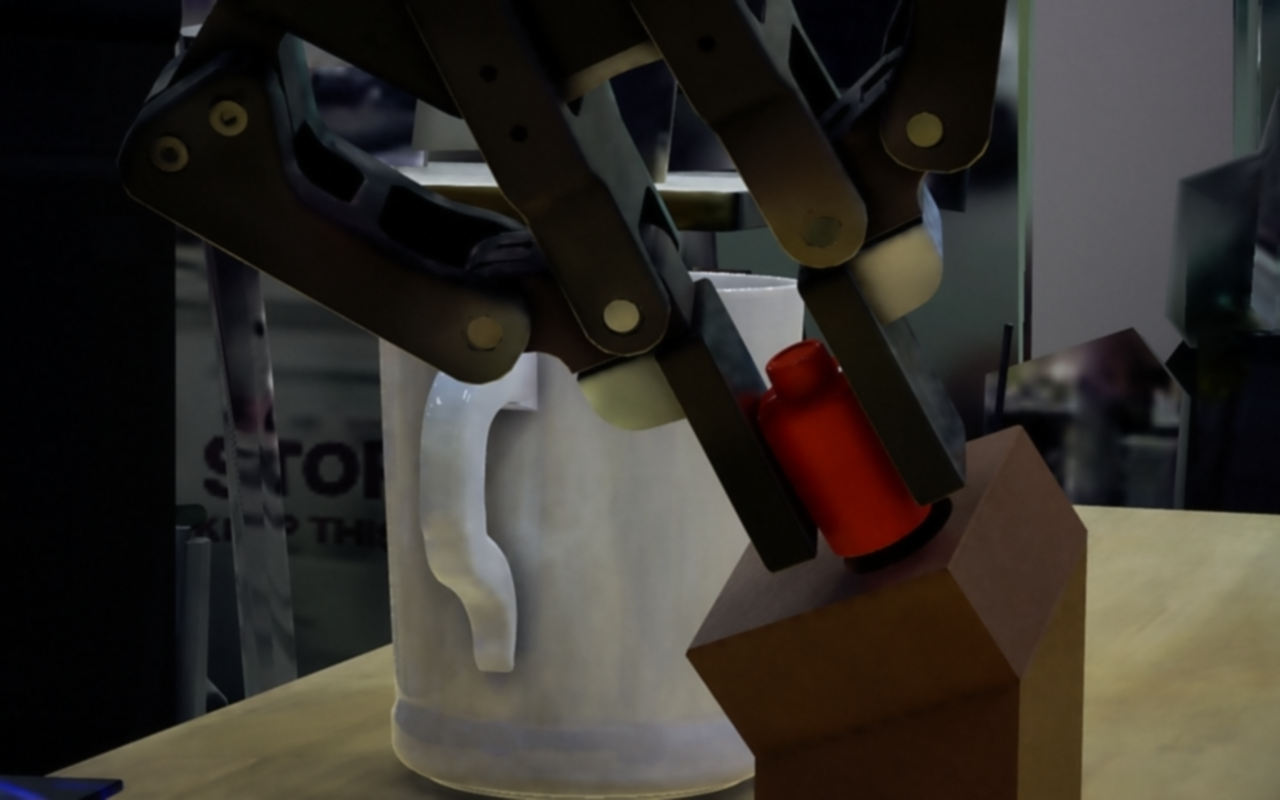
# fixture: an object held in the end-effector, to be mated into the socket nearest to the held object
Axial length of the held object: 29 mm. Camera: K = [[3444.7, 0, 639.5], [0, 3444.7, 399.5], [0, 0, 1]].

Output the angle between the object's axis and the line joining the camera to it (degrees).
69°

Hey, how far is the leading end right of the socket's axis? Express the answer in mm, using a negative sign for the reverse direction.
-1.4

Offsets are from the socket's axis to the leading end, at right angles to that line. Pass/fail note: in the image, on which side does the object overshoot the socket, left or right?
Left

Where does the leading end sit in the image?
(882, 527)

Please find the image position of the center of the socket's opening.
(897, 533)

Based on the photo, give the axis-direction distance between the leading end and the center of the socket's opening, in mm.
3.5 mm

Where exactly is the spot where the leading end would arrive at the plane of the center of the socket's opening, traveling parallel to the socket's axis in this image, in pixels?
(894, 546)

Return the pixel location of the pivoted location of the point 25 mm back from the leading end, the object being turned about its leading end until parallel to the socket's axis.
(790, 385)

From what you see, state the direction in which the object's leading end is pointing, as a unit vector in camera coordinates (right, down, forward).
[0.45, 0.85, 0.29]

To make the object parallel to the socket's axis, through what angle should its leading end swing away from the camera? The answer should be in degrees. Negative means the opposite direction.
2

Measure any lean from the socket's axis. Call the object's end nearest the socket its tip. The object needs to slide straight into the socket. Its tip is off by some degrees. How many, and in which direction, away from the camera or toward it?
2 degrees, toward the camera.

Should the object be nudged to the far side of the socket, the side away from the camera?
Yes

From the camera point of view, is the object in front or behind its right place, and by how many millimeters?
In front, 3.4 mm

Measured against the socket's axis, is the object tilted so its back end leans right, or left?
Right

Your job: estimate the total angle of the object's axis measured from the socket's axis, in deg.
6°
